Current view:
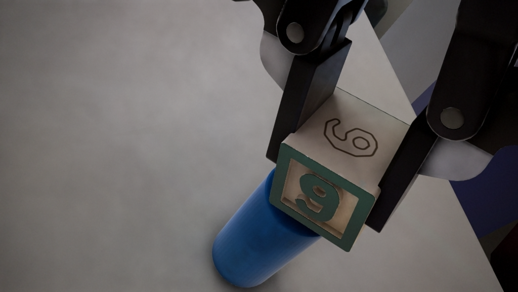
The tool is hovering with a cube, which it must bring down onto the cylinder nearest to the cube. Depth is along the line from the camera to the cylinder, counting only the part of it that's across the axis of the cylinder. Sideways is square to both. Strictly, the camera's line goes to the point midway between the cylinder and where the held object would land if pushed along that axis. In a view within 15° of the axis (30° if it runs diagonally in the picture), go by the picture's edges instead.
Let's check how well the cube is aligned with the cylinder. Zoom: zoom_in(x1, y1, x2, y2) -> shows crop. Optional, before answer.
zoom_in(200, 42, 450, 292)
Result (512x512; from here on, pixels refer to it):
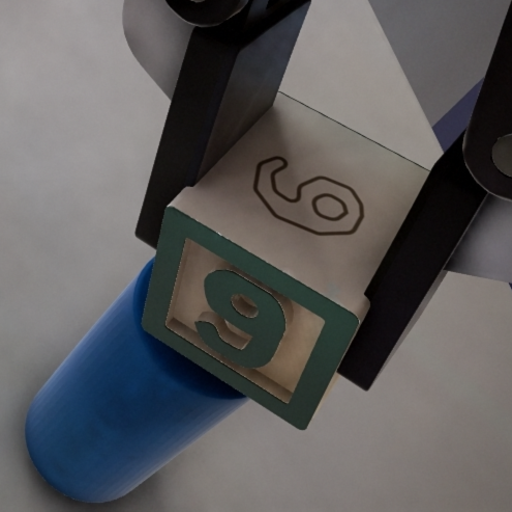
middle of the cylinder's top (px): [215, 315]
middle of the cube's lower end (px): [267, 315]
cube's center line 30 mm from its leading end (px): [313, 193]
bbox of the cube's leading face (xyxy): [140, 214, 388, 433]
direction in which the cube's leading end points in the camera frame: [-0.10, 0.64, 0.76]
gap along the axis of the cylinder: 7.5 mm
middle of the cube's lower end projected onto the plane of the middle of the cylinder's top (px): [245, 333]

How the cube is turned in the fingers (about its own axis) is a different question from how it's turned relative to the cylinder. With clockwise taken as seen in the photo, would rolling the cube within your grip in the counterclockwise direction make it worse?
Yes

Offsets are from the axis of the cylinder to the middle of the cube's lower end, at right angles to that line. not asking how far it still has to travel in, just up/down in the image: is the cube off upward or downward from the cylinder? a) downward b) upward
a

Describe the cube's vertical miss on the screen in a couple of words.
Too far down

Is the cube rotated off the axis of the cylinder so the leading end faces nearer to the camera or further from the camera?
further

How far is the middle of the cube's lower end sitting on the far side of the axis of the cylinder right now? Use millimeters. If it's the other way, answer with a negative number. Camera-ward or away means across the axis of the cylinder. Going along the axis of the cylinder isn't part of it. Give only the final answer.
2.1

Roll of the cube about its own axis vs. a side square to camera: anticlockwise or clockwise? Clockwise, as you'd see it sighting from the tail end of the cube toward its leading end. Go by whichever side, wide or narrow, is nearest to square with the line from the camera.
clockwise
